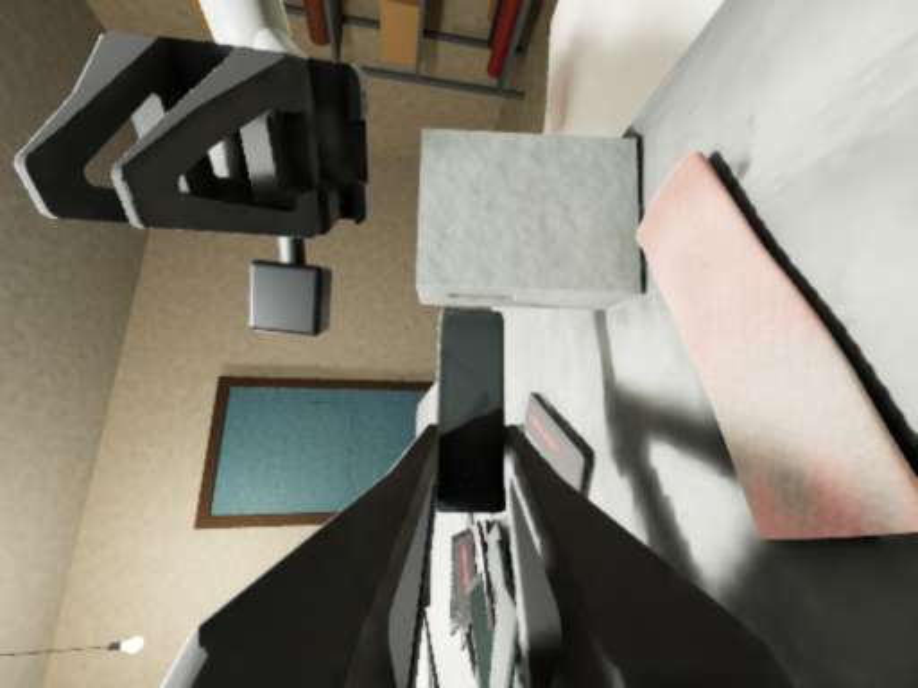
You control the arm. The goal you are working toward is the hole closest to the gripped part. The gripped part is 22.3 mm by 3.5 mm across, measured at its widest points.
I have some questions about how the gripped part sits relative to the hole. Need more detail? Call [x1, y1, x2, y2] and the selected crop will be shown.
[350, 230, 680, 560]
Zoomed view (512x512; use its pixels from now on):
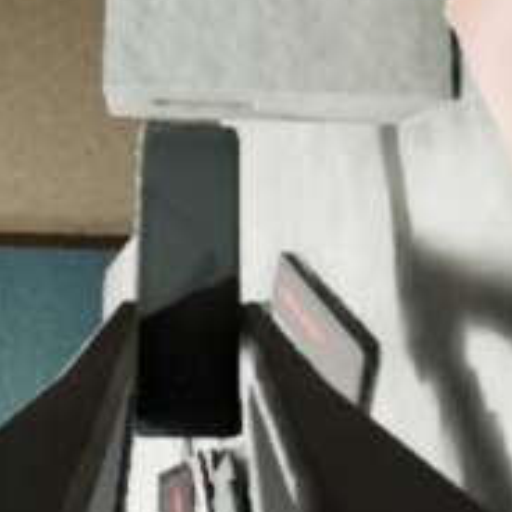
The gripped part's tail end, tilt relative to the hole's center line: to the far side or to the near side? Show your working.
If it were straight, the gripped part would be seen about 78° from end-on
It's seen about 68° from end-on
Its tail end leans 78 - 68 = 10° to the near side, so its leading end points to the far side
So: near side
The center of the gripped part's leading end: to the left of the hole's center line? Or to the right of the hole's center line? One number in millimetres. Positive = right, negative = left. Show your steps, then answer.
Leading end at [189, 125], hole at [206, 104]
Gap along the axis ≈ 4.2 mm
Pushed straight in, it lands at [189, 107]
Its miss has a component of 16.3 px left
Scale that way ≈ 4.48 px/mm
Offset = 16.3 / 4.48 = 3.6 mm
So: -3.6
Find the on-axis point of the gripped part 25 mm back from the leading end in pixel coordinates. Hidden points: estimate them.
[187, 233]
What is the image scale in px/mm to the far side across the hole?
1.1
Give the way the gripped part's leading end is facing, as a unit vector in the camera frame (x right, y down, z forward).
[0.02, -0.96, 0.29]
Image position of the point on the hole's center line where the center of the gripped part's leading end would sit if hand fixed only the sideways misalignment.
[205, 122]
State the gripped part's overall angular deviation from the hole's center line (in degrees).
11
